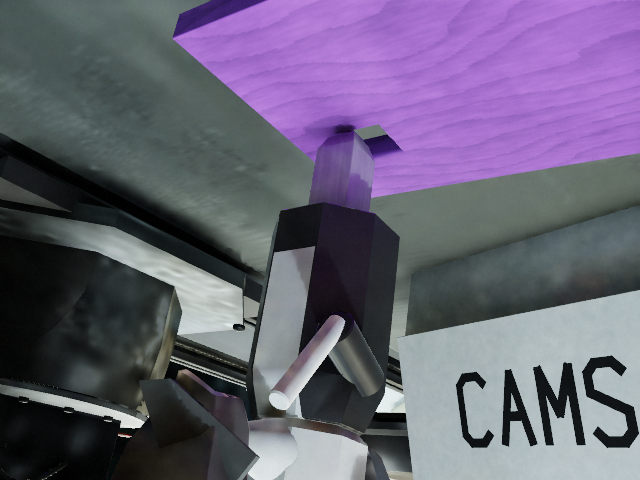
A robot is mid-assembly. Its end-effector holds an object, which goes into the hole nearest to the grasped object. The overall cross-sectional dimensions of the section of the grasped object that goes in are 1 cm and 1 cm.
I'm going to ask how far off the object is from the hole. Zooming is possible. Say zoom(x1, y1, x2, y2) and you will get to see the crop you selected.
zoom(230, 40, 480, 290)
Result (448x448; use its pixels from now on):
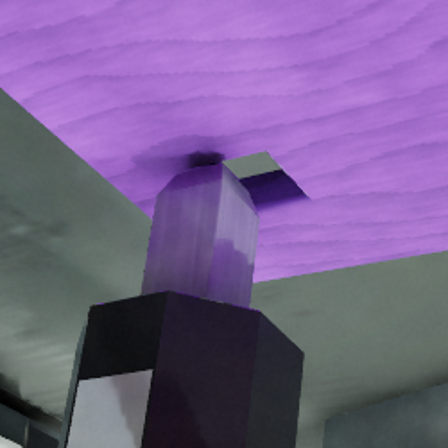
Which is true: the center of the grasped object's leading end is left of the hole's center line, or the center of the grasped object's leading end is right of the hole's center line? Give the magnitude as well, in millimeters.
Left, 5 mm
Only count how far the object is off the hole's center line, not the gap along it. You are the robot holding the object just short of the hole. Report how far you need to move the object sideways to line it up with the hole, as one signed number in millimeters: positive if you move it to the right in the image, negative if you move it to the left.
+5 mm
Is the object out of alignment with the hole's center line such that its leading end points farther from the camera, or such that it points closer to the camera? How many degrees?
Farther, 2 degrees
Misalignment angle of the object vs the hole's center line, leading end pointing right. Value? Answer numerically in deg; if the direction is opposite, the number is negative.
-1
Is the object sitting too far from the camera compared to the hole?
No
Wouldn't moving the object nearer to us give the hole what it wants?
No
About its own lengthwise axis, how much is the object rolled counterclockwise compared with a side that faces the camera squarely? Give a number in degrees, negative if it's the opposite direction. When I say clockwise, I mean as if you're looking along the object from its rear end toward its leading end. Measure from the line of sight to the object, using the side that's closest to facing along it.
36
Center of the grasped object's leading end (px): x=212, y=182
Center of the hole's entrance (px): x=248, y=186
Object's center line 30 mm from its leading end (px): x=182, y=391
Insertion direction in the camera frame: [0.15, -0.91, 0.39]
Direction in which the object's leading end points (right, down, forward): [0.14, -0.89, 0.43]
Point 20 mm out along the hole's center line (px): x=229, y=320
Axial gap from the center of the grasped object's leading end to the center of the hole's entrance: 3 mm
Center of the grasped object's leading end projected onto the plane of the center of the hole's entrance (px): x=214, y=165
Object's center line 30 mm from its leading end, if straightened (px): x=178, y=394
